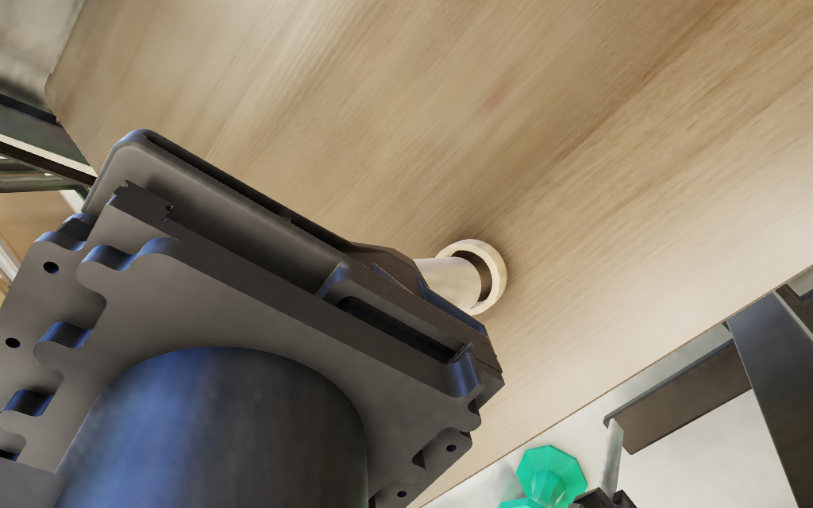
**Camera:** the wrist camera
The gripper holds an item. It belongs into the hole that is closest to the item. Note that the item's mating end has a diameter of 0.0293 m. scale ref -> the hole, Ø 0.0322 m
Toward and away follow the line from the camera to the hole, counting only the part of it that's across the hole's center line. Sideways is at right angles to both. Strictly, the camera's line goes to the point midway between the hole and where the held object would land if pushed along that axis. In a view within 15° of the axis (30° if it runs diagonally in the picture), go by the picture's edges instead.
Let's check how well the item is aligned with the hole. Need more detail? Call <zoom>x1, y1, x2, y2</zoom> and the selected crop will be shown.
<zoom>400, 210, 530, 340</zoom>
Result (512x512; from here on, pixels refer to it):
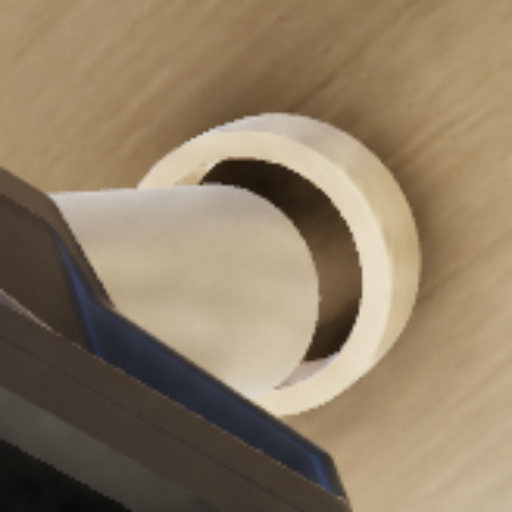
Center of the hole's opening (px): (249, 275)
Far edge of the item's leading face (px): (131, 346)
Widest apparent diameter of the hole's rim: 237 px
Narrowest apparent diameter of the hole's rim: 213 px
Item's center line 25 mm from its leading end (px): (136, 309)
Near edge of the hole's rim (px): (343, 216)
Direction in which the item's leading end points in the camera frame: [0.48, -0.02, 0.88]
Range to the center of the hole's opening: 28.1 cm
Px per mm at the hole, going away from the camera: 6.6
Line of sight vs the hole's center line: 24°
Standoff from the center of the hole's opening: 11.9 mm
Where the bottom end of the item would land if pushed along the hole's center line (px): (248, 274)
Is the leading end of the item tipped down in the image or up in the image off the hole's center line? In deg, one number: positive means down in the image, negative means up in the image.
8
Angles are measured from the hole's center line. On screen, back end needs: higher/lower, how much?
Lower, 8°
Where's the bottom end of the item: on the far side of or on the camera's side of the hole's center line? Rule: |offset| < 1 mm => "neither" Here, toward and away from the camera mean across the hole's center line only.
neither
